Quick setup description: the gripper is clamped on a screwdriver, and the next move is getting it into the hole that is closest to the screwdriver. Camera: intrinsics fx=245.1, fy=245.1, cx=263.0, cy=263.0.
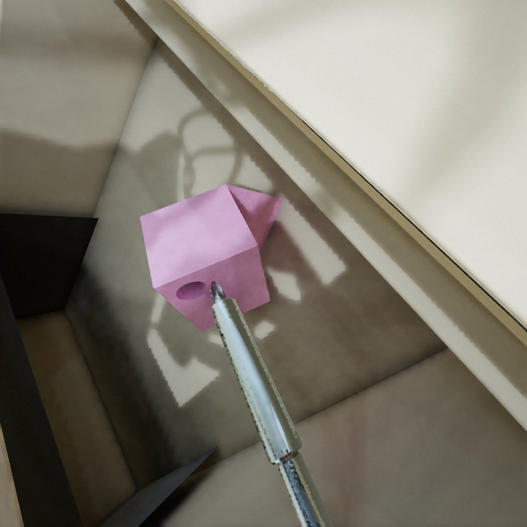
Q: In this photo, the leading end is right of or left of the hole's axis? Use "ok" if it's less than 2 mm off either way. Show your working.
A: Leading end at [212, 281], hole at [192, 291]
Gap along the axis ≈ 3.9 mm
Pushed straight in, it lands at [210, 273]
Its miss has a component of 22.4 px right
Scale that way ≈ 2.61 px/mm
Offset = 22.4 / 2.61 = 8.6 mm
=> right
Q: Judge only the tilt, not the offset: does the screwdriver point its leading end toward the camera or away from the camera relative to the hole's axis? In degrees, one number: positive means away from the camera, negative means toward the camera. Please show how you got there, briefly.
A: If it were straight, the screwdriver would be seen about 57° from end-on
It's seen about 56° from end-on
Its tail end leans 57 - 56 = 1° toward the camera, so its leading end points away from the camera
=> 1
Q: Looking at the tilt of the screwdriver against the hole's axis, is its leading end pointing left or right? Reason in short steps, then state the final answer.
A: Leading end at [212, 281]
50 mm back along its center line: [273, 422]
If it were straight, that would be at [264, 427]
The difference has a component of 9.4 px right
At about 3.79 px/mm, that's 9.4 / 3.79 = 2.5 mm
Its tail end leans asin(2.5 / 50) = 3° that way, so its leading end points left
=> left
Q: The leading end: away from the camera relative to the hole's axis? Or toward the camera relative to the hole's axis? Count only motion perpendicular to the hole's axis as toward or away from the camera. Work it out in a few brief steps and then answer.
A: Leading end at [212, 281], hole at [192, 291]
Gap along the axis ≈ 3.9 mm
Pushed straight in, it lands at [210, 273]
Its miss has a component of 11.2 px toward the camera
Scale that way ≈ 1.4 px/mm
Offset = 11.2 / 1.4 = 8.0 mm
=> toward
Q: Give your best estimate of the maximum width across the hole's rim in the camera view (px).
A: 33 px
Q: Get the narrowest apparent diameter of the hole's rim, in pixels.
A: 17 px
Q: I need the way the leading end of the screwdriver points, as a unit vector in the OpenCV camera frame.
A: [-0.44, -0.72, 0.53]
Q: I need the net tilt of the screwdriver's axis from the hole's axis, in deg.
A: 3°
